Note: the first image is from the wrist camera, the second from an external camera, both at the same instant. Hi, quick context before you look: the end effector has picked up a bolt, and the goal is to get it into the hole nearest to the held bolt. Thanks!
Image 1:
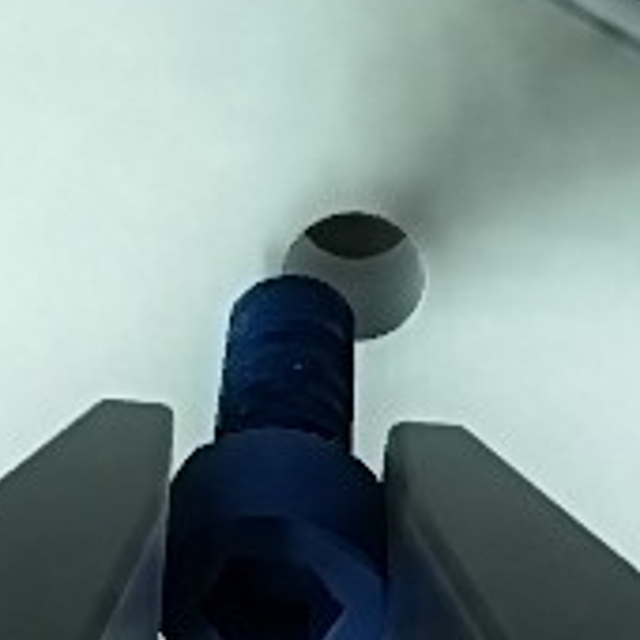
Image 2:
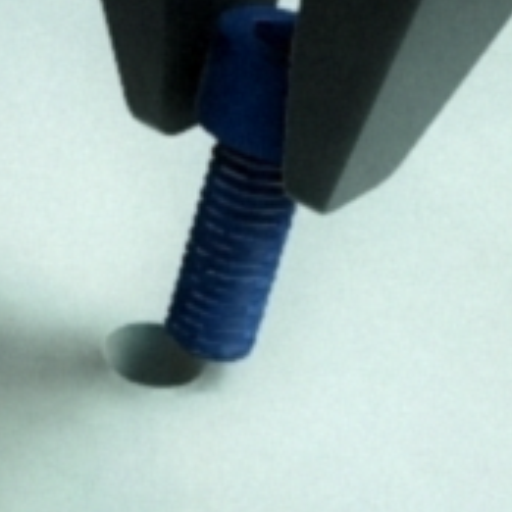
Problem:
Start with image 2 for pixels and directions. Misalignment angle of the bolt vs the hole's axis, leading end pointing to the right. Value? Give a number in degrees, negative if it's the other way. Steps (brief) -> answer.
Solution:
Leading end at (208, 337)
20 mm back along its center line: (267, 133)
If it were straight, that would be at (249, 142)
The difference has a component of 16.6 px to the right
At about 12.41 px/mm, that's 16.6 / 12.41 = 1.3 mm
Its rear end leans asin(1.3 / 20) = 4° that way, so its leading end points to the left
So: -4
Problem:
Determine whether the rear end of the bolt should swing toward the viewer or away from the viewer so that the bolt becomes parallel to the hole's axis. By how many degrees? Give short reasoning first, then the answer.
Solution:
Leading end at (208, 337)
20 mm back along its center line: (267, 133)
If it were straight, that would be at (249, 142)
The difference has a component of 15.0 px away from the viewer
At about 6.43 px/mm, that's 15.0 / 6.43 = 2.3 mm
Its rear end leans asin(2.3 / 20) = 7° that way, so its leading end points toward the viewer
So: Toward, 7°
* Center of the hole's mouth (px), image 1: (354, 278)
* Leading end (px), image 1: (292, 323)
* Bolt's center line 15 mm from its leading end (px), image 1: (281, 460)
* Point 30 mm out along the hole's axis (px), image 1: (349, 507)
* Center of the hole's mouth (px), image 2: (154, 353)
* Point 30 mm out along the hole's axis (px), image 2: (210, 53)
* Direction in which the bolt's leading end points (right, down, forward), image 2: [-0.21, 0.80, 0.56]
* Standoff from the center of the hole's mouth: 2.9 mm
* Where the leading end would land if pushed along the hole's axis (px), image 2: (202, 363)
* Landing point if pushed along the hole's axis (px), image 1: (293, 304)
